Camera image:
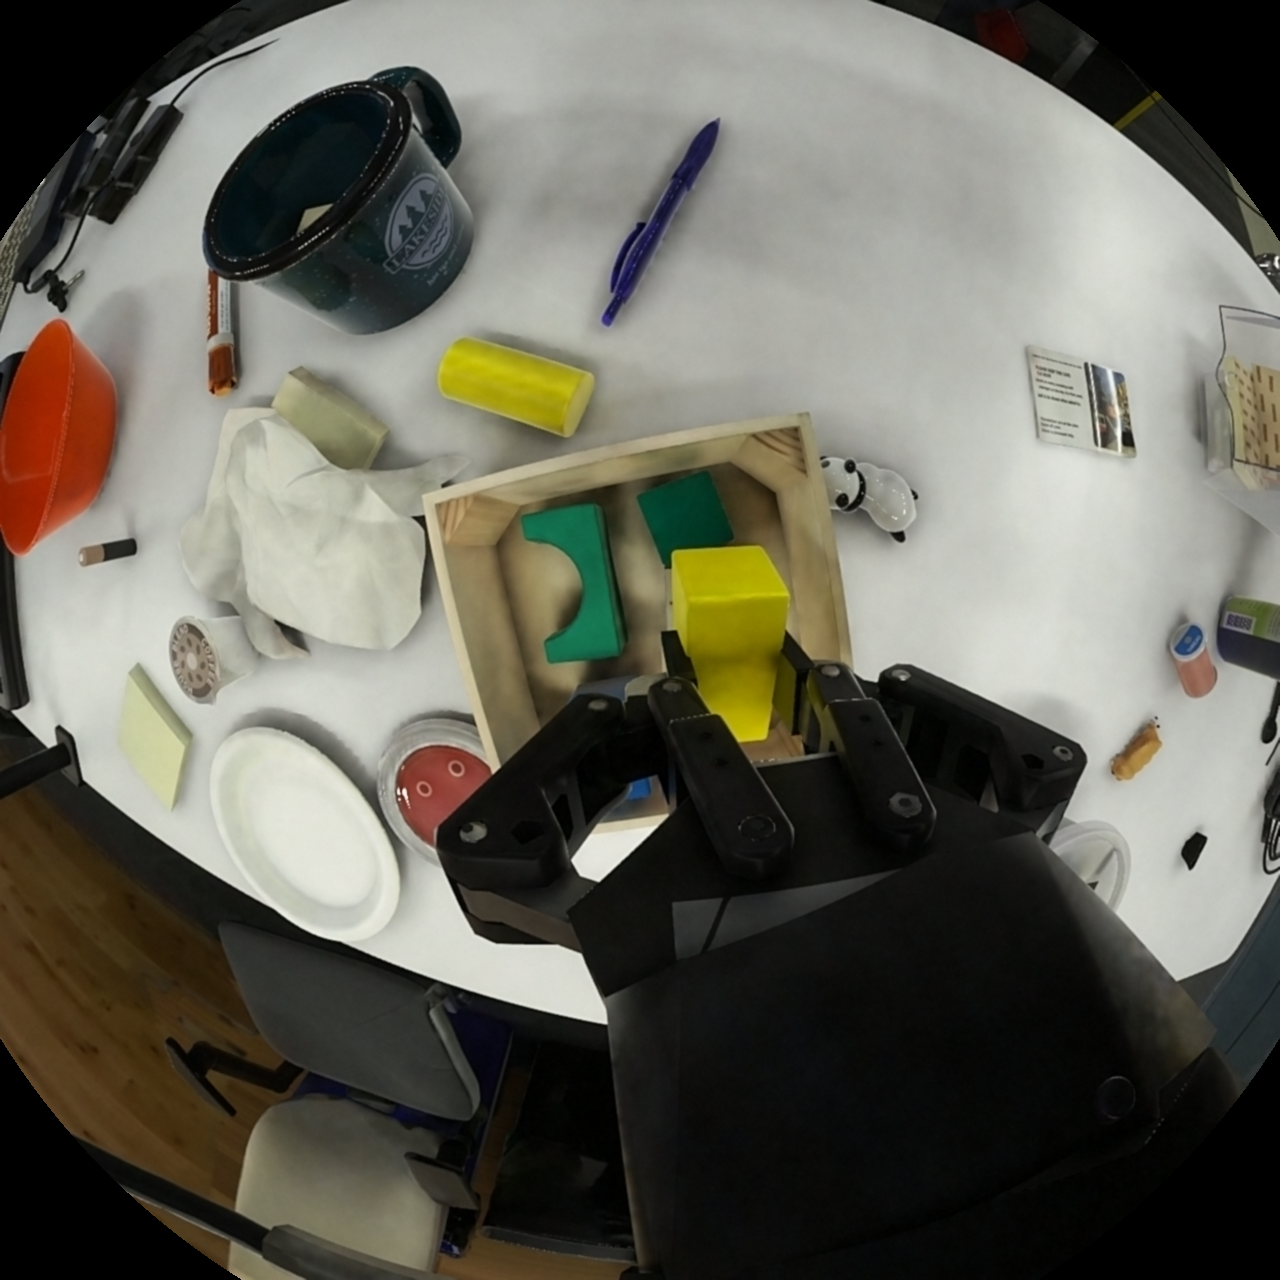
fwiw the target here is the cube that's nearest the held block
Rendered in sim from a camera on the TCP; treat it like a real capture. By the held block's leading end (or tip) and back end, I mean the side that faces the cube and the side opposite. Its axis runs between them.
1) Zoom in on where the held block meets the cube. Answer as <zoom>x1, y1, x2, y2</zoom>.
<zoom>570, 500, 820, 750</zoom>
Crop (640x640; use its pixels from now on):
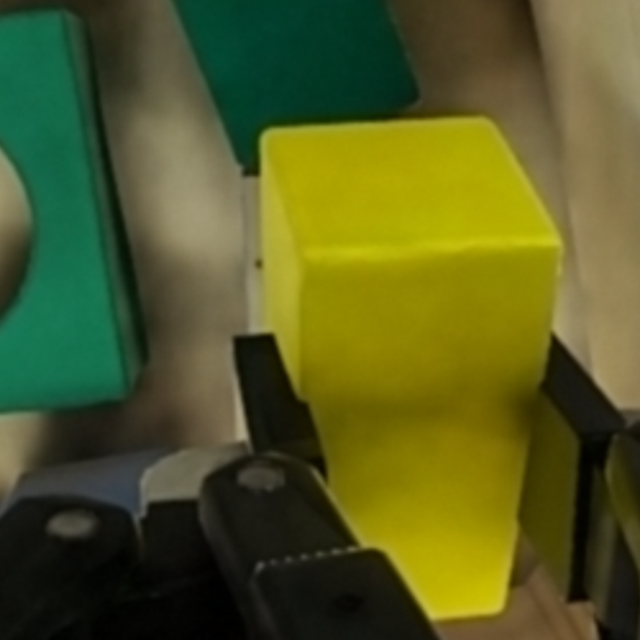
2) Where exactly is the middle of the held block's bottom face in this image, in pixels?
(370, 316)
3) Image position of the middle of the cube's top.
(349, 274)
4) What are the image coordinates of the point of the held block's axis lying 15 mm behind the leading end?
(390, 387)
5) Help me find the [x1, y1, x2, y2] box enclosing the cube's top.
[239, 166, 453, 381]
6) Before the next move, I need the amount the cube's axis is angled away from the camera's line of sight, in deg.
8.5
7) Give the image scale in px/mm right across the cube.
6.8
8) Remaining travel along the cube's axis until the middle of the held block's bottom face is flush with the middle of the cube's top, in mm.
Hard to tell when looking along the axis: roughly 0 to 20 mm. A look from the side would help.
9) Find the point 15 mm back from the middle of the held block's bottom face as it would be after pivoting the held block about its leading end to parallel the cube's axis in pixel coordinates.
(381, 336)
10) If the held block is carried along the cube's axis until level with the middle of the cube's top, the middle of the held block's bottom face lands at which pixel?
(360, 298)
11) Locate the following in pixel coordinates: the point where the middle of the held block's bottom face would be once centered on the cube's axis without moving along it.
(358, 291)
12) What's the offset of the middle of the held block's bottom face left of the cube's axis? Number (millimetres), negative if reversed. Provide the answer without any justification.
-2
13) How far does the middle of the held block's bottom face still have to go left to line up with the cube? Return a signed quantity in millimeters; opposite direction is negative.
2
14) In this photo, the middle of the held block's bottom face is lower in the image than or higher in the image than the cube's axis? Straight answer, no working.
Lower
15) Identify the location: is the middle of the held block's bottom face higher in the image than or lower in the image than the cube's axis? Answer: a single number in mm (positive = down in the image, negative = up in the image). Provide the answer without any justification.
3
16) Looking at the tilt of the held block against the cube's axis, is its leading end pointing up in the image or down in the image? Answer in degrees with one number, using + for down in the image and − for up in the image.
-27.2
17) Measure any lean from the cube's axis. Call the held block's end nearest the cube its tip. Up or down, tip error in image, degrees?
Up 27.2°
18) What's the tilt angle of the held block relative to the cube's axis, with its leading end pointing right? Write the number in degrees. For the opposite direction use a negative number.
-5.9
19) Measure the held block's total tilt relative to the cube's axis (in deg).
27.9
